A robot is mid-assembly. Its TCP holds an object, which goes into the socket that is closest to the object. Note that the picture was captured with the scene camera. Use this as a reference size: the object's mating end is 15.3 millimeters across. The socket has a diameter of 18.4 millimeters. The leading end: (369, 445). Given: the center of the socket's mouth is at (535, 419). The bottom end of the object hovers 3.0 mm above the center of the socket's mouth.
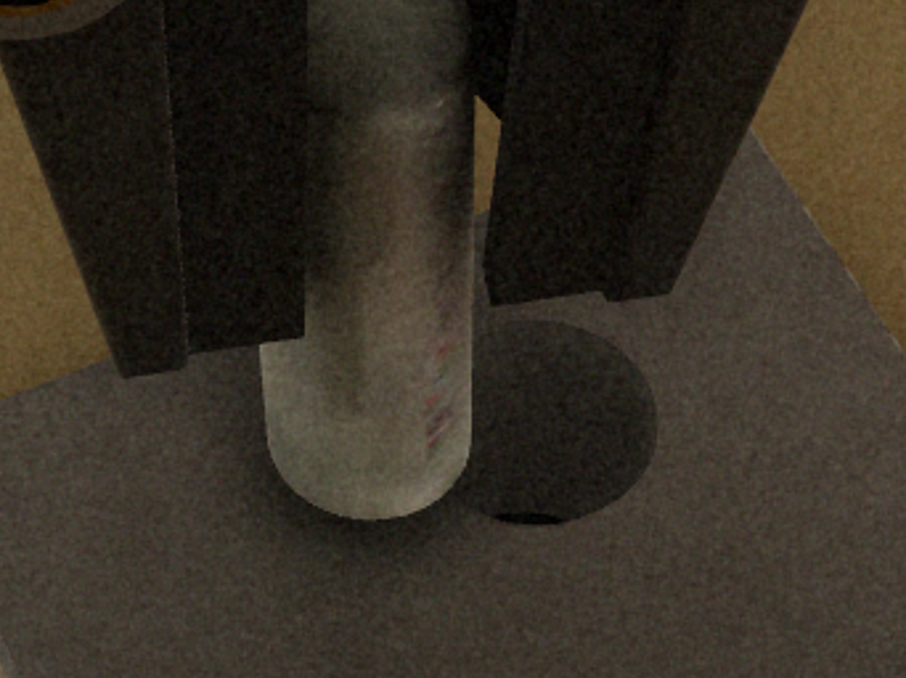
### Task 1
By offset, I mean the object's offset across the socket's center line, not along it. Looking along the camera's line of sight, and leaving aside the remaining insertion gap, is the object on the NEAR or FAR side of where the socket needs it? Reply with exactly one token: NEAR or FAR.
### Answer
NEAR
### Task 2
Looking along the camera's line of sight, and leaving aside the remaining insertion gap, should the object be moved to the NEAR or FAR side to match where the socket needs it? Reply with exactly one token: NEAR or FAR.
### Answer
FAR
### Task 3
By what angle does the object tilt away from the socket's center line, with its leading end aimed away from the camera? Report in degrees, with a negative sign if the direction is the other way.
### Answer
-2
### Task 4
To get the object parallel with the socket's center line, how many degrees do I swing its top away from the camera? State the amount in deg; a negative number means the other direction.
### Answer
-2
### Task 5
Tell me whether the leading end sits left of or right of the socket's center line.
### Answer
Left
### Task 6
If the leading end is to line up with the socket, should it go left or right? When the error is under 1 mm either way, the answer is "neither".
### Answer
Right
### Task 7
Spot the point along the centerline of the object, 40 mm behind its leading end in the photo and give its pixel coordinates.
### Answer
(368, 93)
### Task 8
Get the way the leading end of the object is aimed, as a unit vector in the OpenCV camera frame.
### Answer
[-0.03, 0.55, 0.83]
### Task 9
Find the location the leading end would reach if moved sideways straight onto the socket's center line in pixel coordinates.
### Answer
(536, 398)
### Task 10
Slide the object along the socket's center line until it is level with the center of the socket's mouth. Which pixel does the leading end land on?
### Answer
(369, 467)
